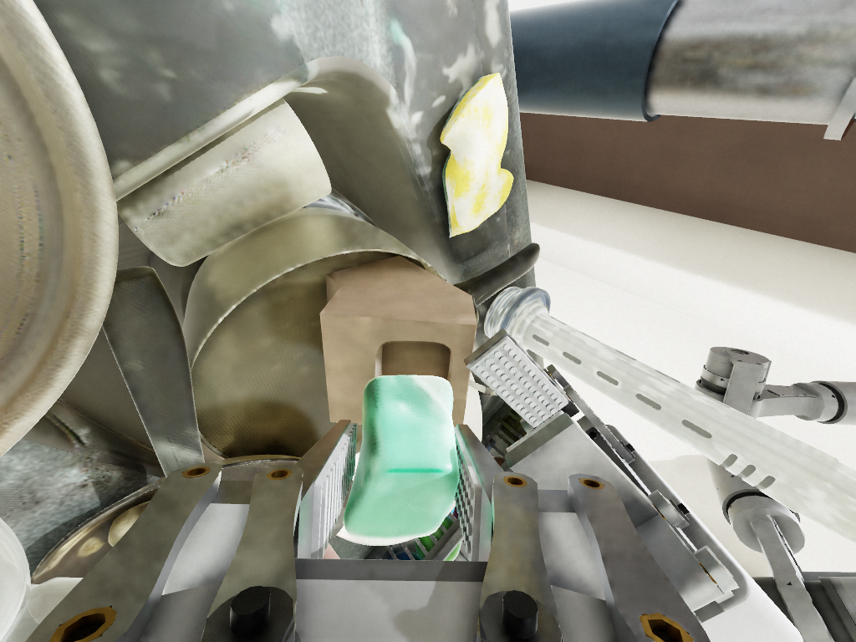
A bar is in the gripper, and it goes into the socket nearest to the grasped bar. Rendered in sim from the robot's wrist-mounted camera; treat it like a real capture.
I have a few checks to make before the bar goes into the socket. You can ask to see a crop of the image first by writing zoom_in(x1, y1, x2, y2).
zoom_in(290, 280, 610, 600)
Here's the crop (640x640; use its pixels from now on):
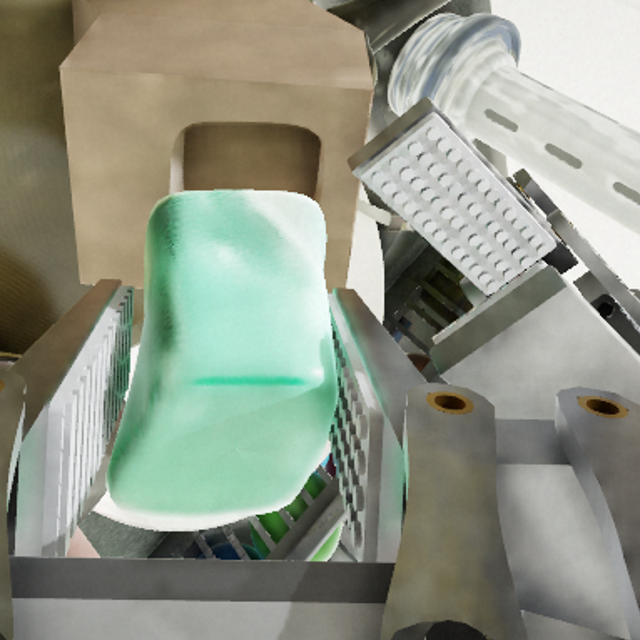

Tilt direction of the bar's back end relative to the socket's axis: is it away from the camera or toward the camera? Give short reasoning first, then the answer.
Leading end at [233, 268]
30 mm back along its center line: [225, 386]
If it were straight, that would be at [216, 379]
The difference has a component of 6.2 px away from the camera
At about 3.62 px/mm, that's 6.2 / 3.62 = 1.7 mm
Its back end leans asin(1.7 / 30) = 3° that way, so its leading end points toward the camera
Final answer: away

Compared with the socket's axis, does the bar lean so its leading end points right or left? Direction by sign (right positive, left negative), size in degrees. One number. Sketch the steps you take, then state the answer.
Leading end at [233, 268]
30 mm back along its center line: [225, 386]
If it were straight, that would be at [216, 379]
The difference has a component of 9.7 px right
At about 5.27 px/mm, that's 9.7 / 5.27 = 1.8 mm
Its back end leans asin(1.8 / 30) = 3° that way, so its leading end points left
Final answer: -3

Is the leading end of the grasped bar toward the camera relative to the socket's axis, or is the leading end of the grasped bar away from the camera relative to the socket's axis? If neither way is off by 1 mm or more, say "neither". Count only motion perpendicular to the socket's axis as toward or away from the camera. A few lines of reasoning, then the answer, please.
Leading end at [233, 268], socket at [244, 197]
Gap along the axis ≈ 29.4 mm
Pushed straight in, it lands at [244, 192]
Its miss has a component of 5.1 px toward the camera
Scale that way ≈ 3.03 px/mm
Offset = 5.1 / 3.03 = 1.7 mm
Final answer: toward
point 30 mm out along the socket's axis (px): [232, 276]
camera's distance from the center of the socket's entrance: 18.4 cm
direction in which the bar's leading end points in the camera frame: [-0.01, -0.51, 0.86]
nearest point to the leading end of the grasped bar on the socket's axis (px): [233, 274]
